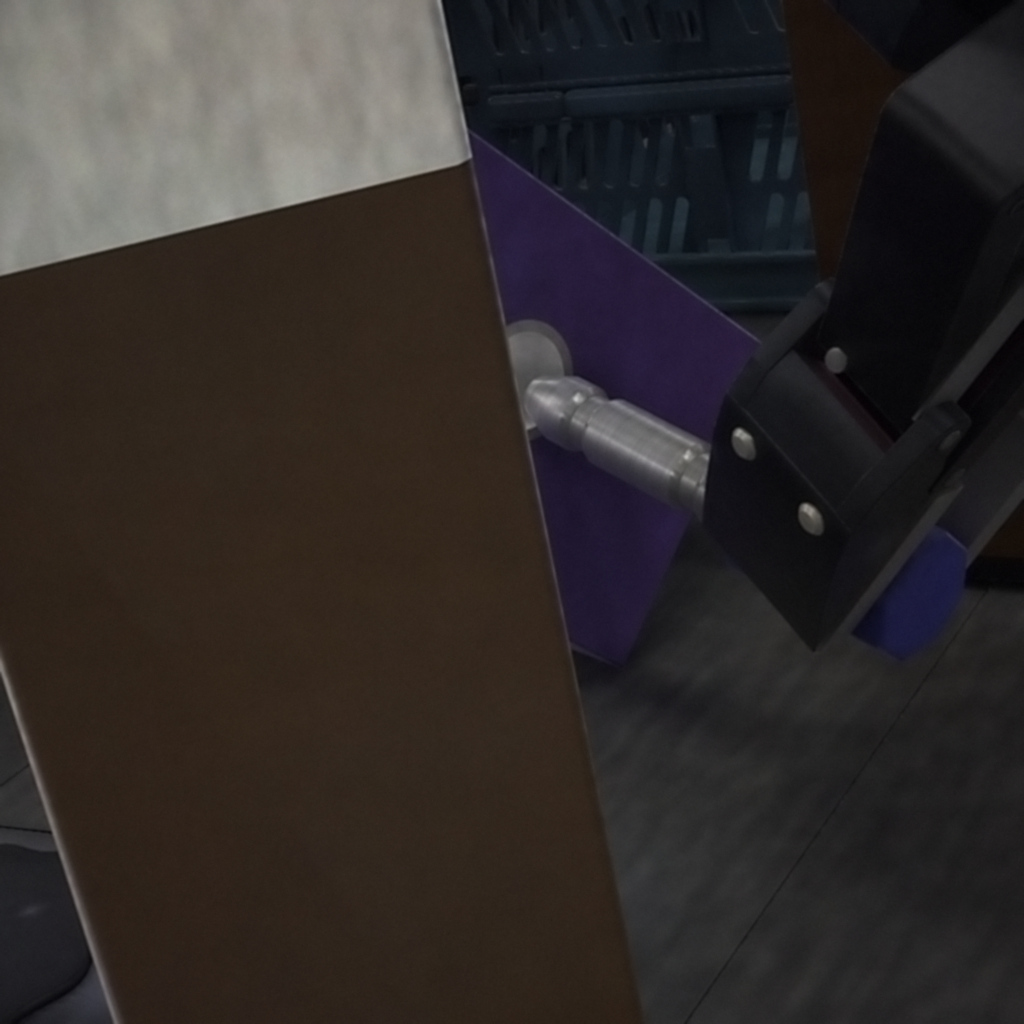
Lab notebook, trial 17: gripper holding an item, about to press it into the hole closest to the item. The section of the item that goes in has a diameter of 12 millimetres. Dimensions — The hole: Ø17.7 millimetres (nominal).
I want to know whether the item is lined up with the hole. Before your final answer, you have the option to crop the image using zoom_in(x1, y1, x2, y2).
zoom_in(460, 260, 740, 540)
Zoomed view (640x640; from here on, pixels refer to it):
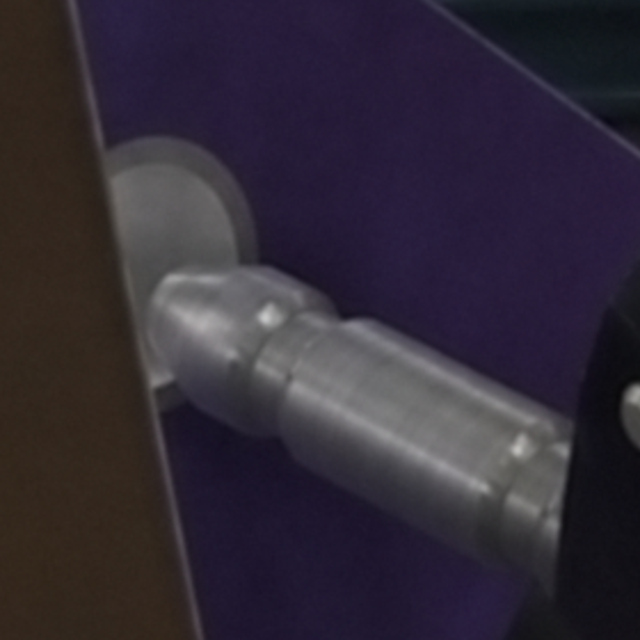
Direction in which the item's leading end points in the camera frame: [-0.67, -0.39, 0.63]
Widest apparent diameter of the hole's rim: 228 px
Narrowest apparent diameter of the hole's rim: 177 px
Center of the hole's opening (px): (148, 276)
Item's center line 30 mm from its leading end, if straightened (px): (433, 368)
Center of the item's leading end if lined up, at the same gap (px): (175, 283)
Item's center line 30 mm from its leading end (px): (454, 454)
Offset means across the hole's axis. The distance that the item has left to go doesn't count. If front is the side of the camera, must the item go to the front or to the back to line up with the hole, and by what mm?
To the front, 1 mm.
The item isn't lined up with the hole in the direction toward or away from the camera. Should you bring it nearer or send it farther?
Nearer
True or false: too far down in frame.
True
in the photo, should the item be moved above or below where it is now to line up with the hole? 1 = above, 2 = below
1
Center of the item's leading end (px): (177, 307)
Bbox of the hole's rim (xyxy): [56, 164, 237, 389]
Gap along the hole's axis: 3 mm
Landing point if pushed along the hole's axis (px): (150, 301)
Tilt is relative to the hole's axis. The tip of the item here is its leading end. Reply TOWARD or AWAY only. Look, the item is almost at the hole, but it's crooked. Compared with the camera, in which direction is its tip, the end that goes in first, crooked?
TOWARD
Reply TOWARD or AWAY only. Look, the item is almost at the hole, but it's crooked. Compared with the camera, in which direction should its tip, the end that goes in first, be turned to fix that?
AWAY
